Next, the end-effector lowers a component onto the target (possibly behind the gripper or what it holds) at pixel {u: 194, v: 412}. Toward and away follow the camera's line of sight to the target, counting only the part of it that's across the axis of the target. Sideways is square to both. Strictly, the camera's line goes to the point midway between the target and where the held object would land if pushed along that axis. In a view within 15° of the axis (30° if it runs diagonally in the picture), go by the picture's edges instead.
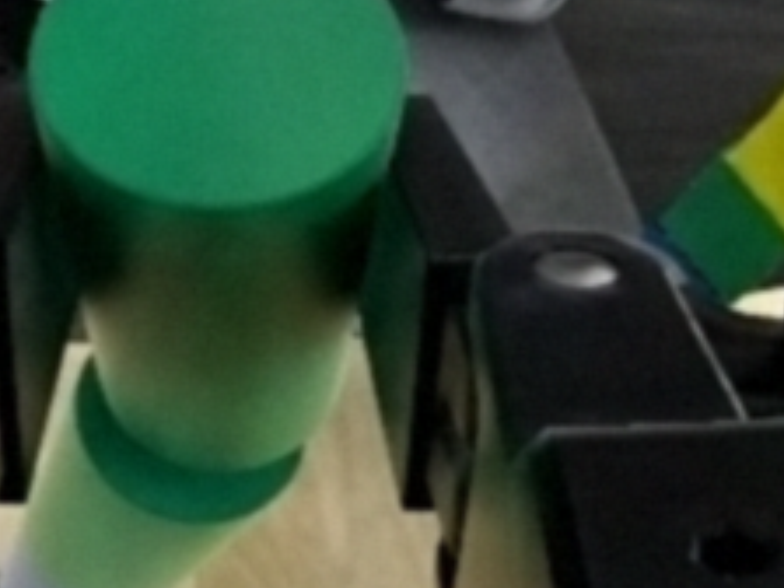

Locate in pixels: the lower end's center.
(221, 360)

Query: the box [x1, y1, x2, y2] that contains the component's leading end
[99, 257, 342, 472]

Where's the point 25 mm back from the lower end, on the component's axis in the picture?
(219, 263)

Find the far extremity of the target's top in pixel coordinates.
(249, 330)

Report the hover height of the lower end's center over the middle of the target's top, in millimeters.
6.4

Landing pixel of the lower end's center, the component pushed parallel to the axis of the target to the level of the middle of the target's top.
(207, 380)

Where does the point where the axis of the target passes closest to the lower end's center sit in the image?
(207, 393)

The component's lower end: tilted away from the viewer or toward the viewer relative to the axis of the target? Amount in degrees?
9° away

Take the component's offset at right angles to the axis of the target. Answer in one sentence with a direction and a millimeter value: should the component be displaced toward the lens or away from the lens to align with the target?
It should be displaced 5.0 mm toward the lens.

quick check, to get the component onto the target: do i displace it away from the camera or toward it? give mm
toward the camera, 5.0 mm

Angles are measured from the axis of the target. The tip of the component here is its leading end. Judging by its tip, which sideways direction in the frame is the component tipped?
Right

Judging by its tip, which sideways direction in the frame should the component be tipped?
Left
